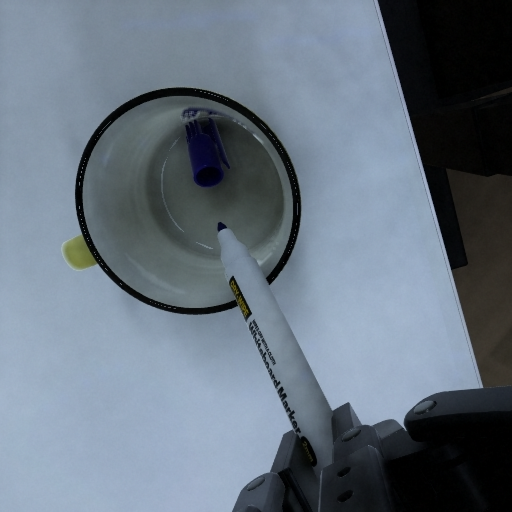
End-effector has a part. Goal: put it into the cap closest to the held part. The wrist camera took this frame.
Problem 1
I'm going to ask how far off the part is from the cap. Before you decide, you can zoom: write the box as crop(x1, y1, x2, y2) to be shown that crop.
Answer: crop(130, 130, 270, 270)
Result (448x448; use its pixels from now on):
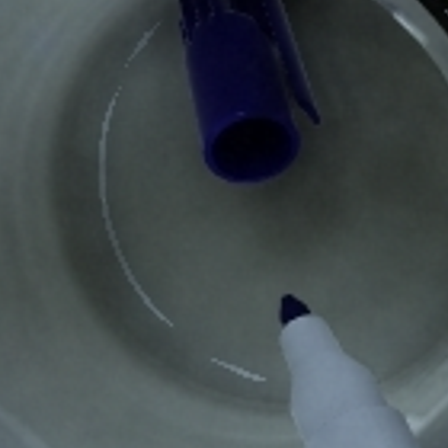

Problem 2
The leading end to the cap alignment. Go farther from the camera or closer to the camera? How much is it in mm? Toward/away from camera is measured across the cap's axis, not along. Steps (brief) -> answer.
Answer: Leading end at (286, 297), cap at (252, 148)
Gap along the axis ≈ 33.3 mm
Pushed straight in, it lands at (247, 141)
Its miss has a component of 8.6 px closer to the camera
Scale that way ≈ 4.61 px/mm
Offset = 8.6 / 4.61 = 1.9 mm
So: farther, 1.9 mm

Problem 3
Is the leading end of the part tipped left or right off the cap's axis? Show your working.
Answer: Leading end at (286, 297)
20 mm back along its center line: (333, 396)
If it were straight, that would be at (313, 405)
The difference has a component of 21.6 px right
At about 7.28 px/mm, that's 21.6 / 7.28 = 3.0 mm
Its rear end leans asin(3.0 / 20) = 9° that way, so its leading end points left
So: left

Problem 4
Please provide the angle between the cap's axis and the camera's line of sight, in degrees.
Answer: 44°

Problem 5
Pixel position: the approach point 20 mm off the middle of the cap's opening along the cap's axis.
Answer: (274, 238)

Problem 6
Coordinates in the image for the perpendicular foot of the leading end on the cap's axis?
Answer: (291, 304)
